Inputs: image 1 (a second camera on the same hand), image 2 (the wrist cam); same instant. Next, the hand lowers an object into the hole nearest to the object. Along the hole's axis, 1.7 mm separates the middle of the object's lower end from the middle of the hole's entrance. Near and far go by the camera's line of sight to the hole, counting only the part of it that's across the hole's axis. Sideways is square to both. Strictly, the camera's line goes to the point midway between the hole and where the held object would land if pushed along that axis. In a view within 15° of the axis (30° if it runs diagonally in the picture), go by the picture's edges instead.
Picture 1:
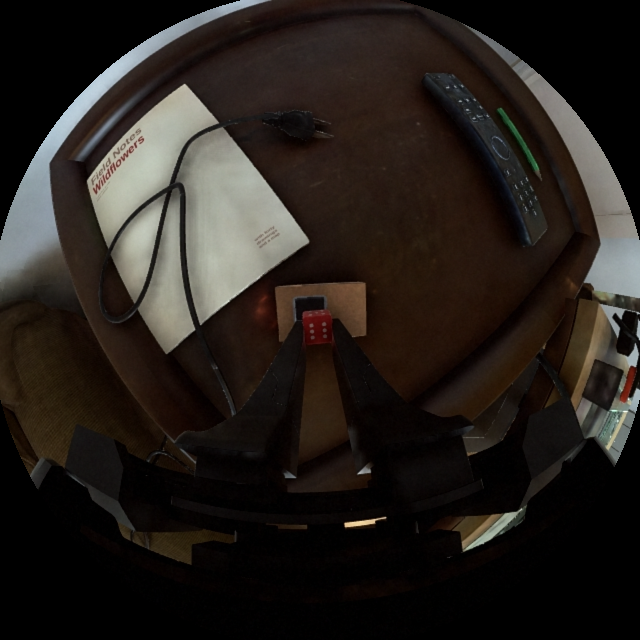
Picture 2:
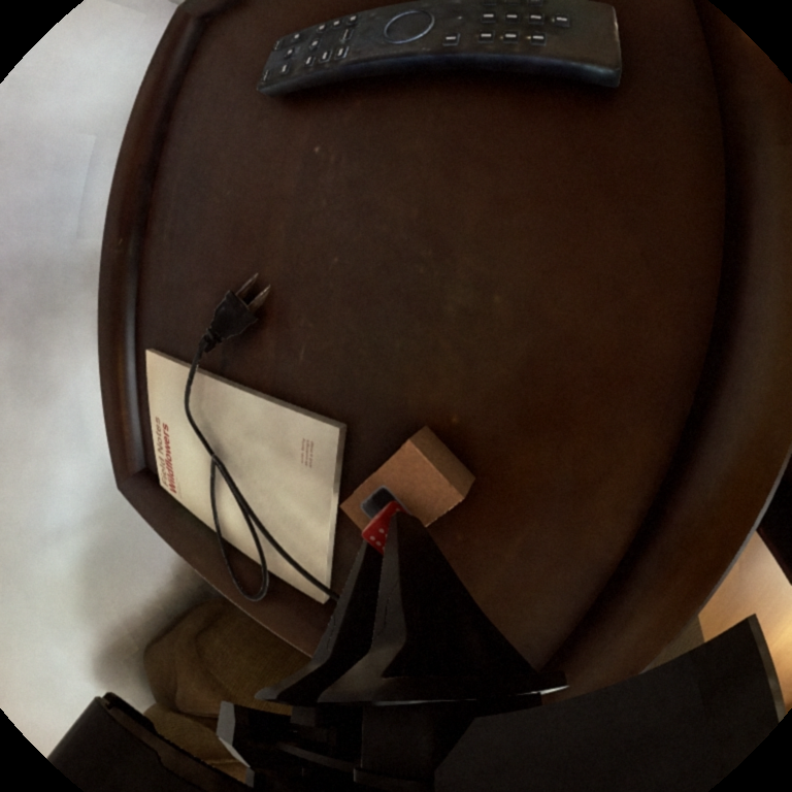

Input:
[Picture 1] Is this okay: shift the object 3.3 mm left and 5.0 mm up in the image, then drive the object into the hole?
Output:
Not yet. Swing the object's rear end 4.7 degrees up in the image, pivoting on its leading end. Turn it 2.1 degrees clockwise, as seen from its rear end. Then make that move, and slide it straight in.
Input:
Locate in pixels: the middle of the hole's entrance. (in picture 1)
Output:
[310, 312]
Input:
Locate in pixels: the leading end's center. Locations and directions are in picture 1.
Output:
[316, 322]
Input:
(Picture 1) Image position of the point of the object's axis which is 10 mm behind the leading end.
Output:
[317, 328]
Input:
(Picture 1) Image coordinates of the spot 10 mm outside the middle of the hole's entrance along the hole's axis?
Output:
[310, 316]
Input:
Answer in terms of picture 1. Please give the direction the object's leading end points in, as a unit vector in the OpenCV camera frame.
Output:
[-0.07, -0.27, 0.96]
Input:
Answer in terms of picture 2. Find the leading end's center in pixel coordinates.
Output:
[397, 519]
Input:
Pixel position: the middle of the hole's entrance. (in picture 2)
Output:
[385, 511]
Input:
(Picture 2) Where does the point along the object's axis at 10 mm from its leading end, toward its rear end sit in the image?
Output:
[387, 533]
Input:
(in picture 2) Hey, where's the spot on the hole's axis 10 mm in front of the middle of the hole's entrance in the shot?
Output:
[373, 523]
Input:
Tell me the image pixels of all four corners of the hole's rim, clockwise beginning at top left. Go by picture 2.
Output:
[360, 506], [383, 485], [412, 516], [387, 535]
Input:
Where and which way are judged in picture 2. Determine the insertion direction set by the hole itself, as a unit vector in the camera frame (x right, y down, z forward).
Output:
[0.42, -0.20, 0.88]
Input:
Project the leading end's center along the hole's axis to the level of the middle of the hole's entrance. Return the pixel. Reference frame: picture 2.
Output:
[398, 517]
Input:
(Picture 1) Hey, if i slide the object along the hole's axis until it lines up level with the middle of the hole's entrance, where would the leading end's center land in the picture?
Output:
[316, 322]
